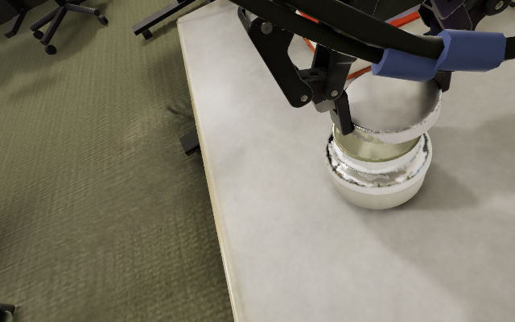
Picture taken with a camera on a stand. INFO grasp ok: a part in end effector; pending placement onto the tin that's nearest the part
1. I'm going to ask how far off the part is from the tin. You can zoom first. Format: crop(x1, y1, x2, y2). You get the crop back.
crop(300, 0, 500, 200)
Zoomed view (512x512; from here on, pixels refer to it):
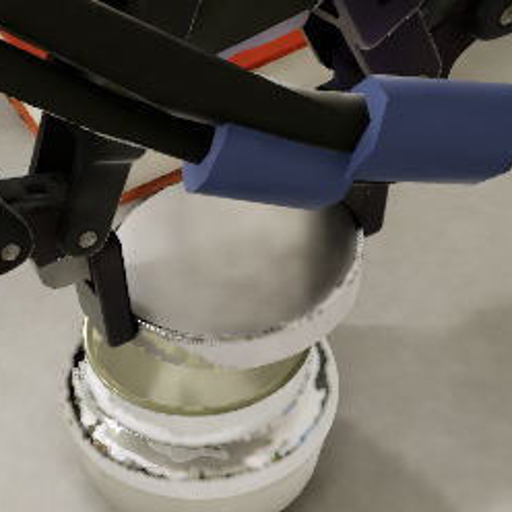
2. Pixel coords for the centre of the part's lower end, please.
(225, 279)
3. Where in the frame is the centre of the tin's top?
(192, 323)
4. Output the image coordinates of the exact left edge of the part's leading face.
(107, 287)
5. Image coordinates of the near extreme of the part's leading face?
(221, 371)
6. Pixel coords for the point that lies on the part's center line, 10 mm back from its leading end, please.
(224, 253)
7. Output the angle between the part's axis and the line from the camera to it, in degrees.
43 deg
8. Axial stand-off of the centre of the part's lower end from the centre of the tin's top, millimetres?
6.0 mm
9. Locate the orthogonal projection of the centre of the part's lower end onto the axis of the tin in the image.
(192, 309)
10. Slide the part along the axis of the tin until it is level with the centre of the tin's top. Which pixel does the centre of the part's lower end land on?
(224, 293)
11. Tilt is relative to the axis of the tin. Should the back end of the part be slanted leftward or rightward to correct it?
It should be slanted rightward.
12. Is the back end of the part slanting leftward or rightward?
It slants leftward.
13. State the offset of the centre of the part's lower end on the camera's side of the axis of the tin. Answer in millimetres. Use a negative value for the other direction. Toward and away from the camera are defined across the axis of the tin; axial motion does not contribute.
-10.7
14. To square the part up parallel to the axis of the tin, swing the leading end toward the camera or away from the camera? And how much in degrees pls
away, 2 deg
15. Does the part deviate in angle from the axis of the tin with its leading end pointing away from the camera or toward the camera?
toward
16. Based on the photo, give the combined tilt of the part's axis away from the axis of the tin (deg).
5 deg
